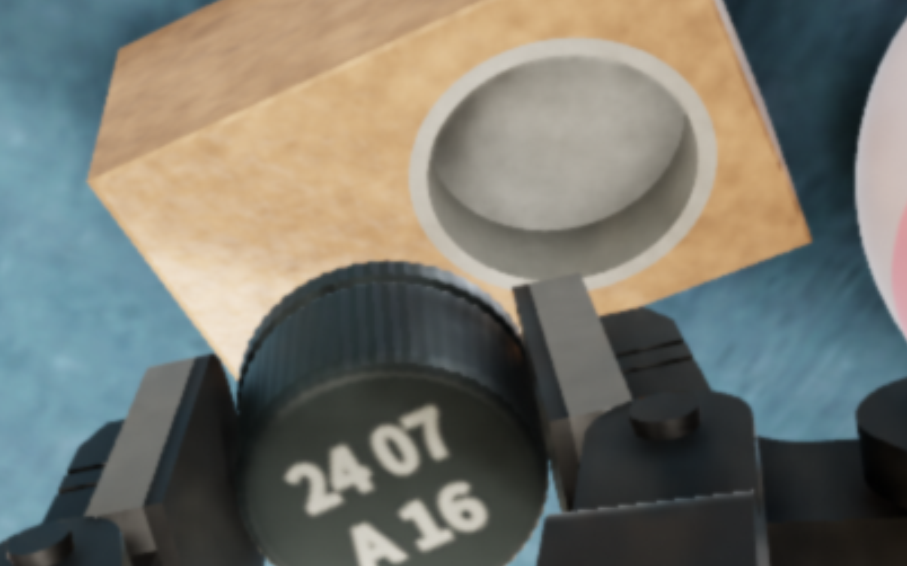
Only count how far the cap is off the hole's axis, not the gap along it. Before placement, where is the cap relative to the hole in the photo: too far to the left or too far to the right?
It's too far to the left.
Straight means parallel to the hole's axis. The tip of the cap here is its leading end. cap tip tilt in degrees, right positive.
-2.8
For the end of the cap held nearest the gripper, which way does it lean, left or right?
right
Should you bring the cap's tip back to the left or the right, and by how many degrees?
The right, 2.8°
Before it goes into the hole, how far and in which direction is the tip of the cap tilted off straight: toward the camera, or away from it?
9.2° away from the camera
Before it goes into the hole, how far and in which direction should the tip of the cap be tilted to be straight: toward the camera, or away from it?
9.2° toward the camera
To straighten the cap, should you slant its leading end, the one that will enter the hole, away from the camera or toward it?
toward
